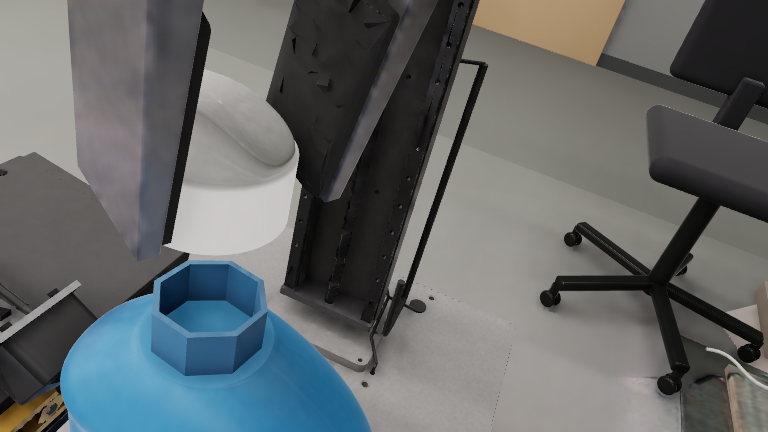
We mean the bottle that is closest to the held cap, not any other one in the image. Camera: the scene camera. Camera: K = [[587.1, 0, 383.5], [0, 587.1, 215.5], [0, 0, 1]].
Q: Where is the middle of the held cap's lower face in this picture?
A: (212, 207)
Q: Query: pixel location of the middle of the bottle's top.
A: (211, 296)
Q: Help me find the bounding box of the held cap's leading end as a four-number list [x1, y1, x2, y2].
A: [131, 168, 288, 255]
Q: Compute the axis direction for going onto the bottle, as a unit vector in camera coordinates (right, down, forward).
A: [-0.23, 0.80, 0.56]
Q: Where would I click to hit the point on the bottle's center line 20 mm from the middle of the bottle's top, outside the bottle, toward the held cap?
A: (217, 227)
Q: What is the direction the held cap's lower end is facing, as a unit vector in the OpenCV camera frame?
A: [-0.21, 0.81, 0.55]
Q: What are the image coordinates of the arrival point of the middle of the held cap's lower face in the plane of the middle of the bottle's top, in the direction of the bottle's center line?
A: (206, 287)
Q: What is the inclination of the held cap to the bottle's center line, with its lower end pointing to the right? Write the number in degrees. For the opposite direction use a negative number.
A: 1
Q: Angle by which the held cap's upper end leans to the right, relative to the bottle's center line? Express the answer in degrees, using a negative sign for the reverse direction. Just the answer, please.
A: -1
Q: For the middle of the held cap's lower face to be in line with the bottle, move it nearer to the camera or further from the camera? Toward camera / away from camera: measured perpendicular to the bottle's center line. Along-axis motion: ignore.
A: Nearer
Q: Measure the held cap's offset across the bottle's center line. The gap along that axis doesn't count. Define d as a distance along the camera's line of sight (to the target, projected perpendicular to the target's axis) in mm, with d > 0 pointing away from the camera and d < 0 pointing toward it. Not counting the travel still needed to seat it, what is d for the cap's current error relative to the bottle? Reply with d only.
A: 2.8
